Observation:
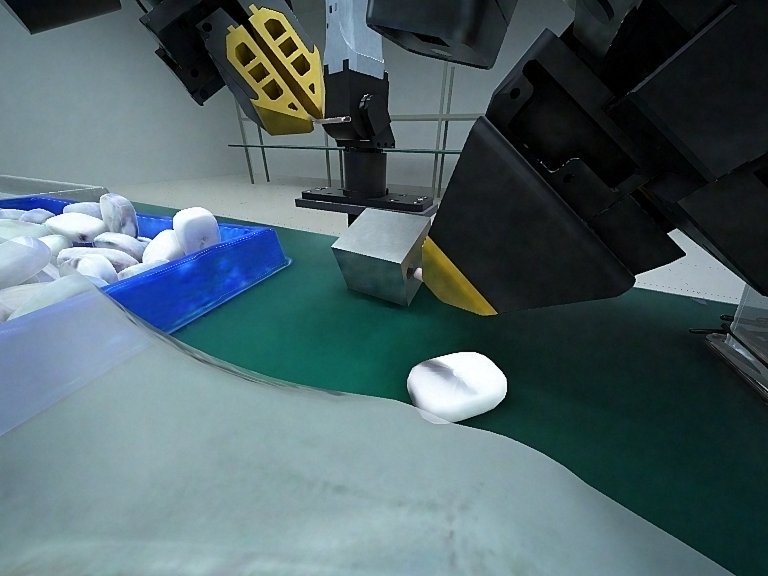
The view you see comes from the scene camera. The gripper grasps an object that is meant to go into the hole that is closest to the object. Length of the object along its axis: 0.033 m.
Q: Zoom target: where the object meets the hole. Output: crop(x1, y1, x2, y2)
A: crop(360, 210, 460, 310)
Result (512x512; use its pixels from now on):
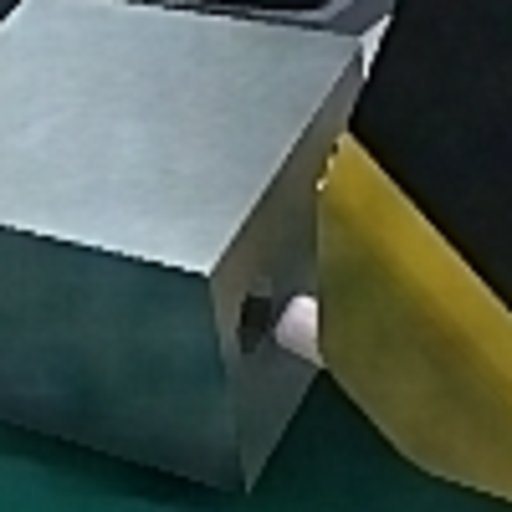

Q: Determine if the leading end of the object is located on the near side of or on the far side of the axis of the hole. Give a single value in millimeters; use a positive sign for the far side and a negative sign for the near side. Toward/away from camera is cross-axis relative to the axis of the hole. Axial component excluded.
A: -4.1

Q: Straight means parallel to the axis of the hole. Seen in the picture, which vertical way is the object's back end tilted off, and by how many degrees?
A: Down, 14°

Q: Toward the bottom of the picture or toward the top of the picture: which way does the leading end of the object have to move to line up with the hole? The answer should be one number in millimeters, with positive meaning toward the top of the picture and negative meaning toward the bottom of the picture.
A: -0.6

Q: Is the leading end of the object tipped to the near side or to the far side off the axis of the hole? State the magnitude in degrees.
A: near side, 6 degrees

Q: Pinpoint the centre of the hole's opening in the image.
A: (255, 315)

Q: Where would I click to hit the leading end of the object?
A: (287, 316)

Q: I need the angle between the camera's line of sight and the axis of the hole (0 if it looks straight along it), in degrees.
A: 69 degrees

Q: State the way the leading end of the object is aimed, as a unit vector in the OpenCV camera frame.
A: [-0.83, -0.48, 0.31]

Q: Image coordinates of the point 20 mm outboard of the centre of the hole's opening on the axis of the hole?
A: (443, 362)

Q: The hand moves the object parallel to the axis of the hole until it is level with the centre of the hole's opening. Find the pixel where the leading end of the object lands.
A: (242, 305)

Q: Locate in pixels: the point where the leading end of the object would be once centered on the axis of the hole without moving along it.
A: (299, 326)
